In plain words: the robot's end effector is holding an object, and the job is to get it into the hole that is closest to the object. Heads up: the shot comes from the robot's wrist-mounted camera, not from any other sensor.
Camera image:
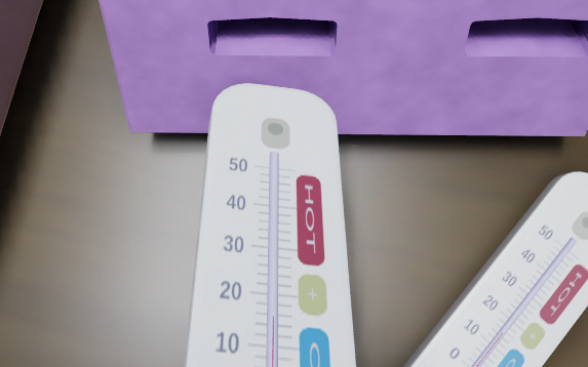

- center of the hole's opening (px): [272, 37]
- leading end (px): [272, 96]
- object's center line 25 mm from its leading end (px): [272, 174]
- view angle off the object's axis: 46°
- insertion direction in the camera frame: [0.03, -0.68, 0.73]
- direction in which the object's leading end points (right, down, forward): [0.02, -0.68, 0.73]
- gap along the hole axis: 22.5 mm
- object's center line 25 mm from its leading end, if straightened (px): [270, 175]
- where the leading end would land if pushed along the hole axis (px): [274, 38]
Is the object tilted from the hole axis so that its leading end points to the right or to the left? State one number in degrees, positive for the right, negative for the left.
-1
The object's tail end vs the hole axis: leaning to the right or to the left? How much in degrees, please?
1° right
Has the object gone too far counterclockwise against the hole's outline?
No
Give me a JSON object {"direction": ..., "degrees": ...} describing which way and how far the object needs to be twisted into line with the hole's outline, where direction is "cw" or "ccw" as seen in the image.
{"direction": "ccw", "degrees": 10}
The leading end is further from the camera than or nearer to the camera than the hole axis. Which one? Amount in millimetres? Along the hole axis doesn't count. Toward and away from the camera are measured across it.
0.4 mm further
